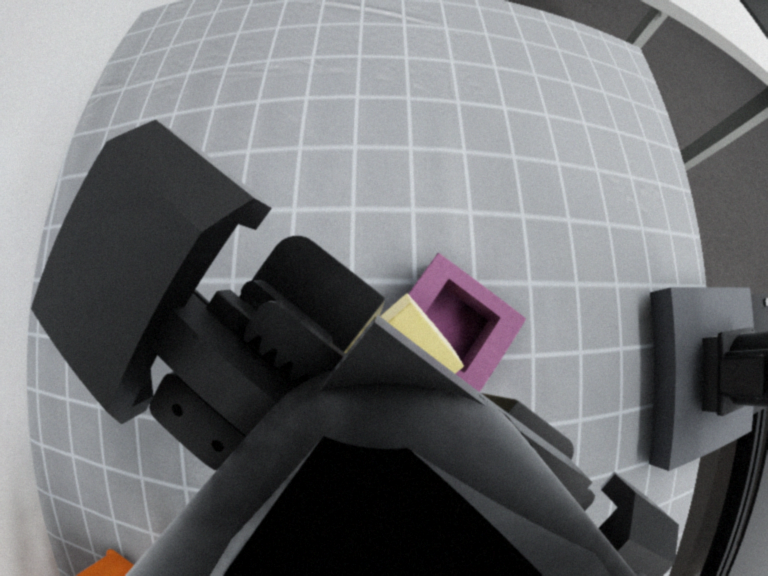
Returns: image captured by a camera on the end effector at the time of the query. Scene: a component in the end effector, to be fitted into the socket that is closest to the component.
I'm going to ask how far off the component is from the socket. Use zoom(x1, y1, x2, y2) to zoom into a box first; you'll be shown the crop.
zoom(150, 130, 540, 520)
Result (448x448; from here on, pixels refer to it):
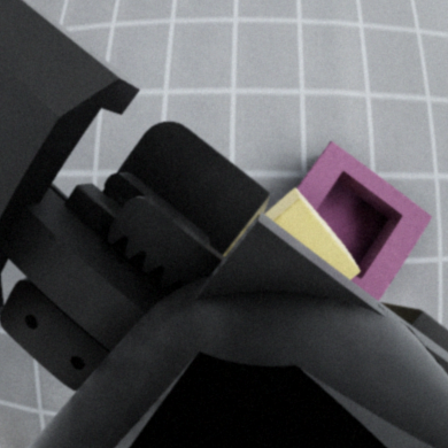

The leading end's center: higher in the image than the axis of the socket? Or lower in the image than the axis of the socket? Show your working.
Leading end at [290, 243], socket at [352, 224]
Gap along the axis ≈ 9.4 mm
Pushed straight in, it lands at [288, 243]
Its miss has a component of 18.1 px toward the bottom of the picture
Scale that way ≈ 2.18 px/mm
Offset = 18.1 / 2.18 = 8.3 mm
So: lower

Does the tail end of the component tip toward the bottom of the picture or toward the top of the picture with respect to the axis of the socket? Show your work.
Leading end at [290, 243]
10 mm back along its center line: [290, 249]
If it were straight, that would be at [292, 242]
The difference has a component of 7.0 px toward the bottom of the picture
At about 2.46 px/mm, that's 7.0 / 2.46 = 2.8 mm
Its tail end leans asin(2.8 / 10) = 16° that way, so its leading end points toward the top of the picture
So: down

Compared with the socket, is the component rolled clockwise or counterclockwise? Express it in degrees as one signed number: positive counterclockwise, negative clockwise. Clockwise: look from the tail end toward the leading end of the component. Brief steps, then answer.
Across its leading end, its midline runs from [259, 267] to [321, 217]
Matched to the socket, that would run from [266, 273] to [314, 211]
So it's rolled about 13° clockwise
So: -13
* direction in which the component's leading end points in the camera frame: [0.03, -0.12, 0.99]
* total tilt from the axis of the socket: 17°
